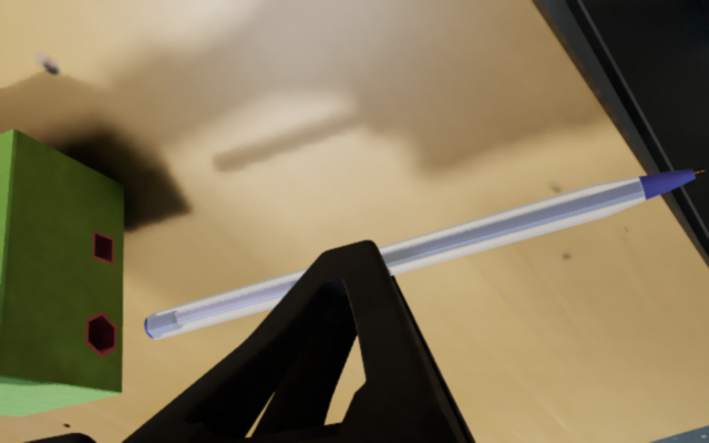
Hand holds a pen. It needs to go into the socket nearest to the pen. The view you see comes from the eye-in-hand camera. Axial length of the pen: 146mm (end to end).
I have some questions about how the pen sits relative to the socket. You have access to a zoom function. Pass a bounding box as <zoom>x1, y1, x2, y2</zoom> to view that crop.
<zoom>40, 213, 270, 443</zoom>
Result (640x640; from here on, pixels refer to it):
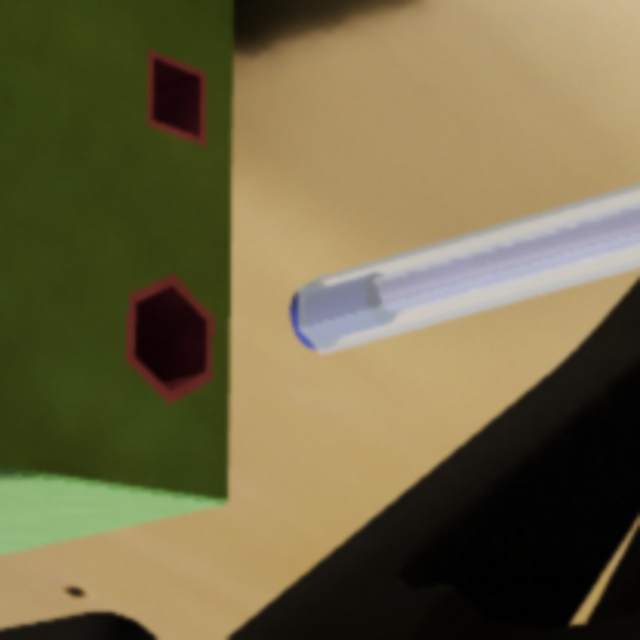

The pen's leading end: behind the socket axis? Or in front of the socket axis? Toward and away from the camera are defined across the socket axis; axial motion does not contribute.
in front

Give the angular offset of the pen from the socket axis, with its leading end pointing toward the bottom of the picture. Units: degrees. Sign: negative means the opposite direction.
+1

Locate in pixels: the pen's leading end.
(309, 322)

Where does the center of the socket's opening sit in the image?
(171, 338)

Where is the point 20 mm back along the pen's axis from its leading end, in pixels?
(473, 275)

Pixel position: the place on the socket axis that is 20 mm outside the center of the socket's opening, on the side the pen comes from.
(325, 297)

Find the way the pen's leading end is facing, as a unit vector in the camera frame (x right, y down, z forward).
[-0.90, 0.28, 0.33]

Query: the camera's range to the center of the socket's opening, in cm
21.7 cm

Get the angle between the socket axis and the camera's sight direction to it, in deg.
49

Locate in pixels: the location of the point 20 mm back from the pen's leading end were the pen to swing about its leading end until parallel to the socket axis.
(474, 279)
